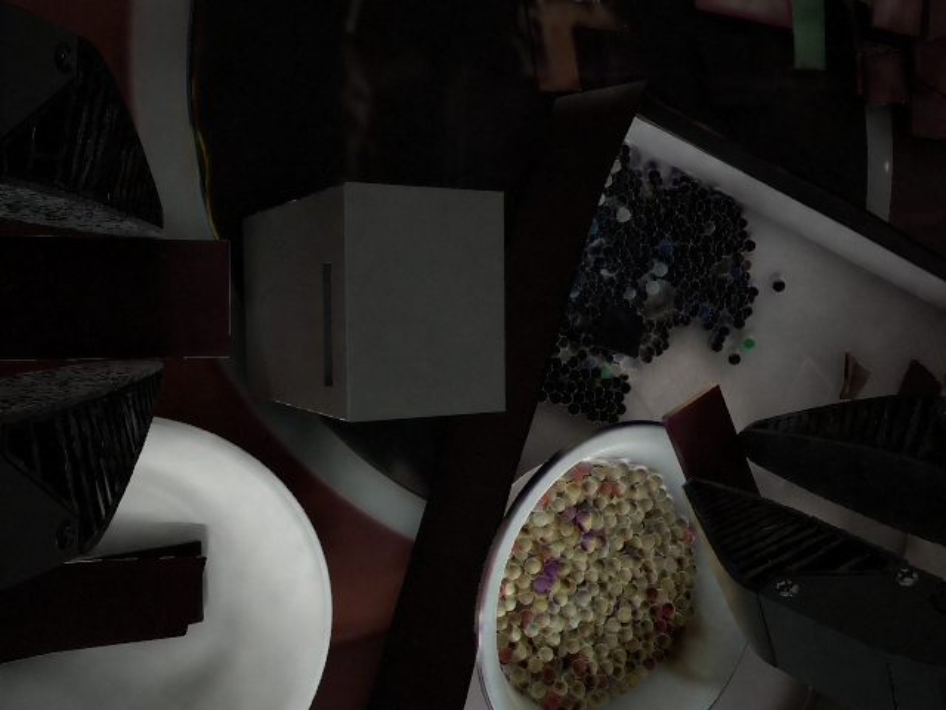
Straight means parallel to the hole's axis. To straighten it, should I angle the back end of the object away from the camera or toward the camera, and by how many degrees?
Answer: Toward the camera, 8 degrees
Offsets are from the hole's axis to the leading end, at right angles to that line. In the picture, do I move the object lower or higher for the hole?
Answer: Move it lower in the picture.
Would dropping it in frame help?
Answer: Yes
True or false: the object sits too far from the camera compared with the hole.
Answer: True
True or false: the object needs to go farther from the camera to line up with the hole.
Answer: False
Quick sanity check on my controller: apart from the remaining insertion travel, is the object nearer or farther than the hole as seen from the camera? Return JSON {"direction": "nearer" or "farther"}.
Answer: {"direction": "farther"}
